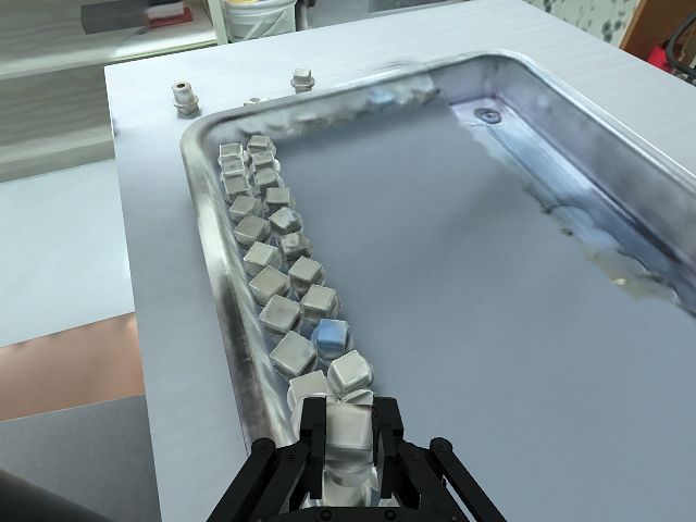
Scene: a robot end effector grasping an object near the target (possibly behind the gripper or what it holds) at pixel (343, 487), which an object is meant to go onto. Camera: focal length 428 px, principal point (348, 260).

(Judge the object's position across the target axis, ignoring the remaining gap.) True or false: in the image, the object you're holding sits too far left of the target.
False
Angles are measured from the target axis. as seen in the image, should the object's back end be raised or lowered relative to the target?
it should be lowered.
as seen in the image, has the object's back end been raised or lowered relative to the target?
it's been raised.
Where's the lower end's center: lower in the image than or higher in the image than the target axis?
Higher
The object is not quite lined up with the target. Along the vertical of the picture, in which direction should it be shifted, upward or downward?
Downward
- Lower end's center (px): (349, 465)
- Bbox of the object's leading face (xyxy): [325, 443, 372, 488]
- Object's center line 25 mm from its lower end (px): (348, 429)
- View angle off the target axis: 13°
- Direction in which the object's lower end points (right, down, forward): [0.01, 0.83, 0.56]
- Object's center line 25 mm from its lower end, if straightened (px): (348, 445)
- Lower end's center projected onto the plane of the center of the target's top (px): (349, 483)
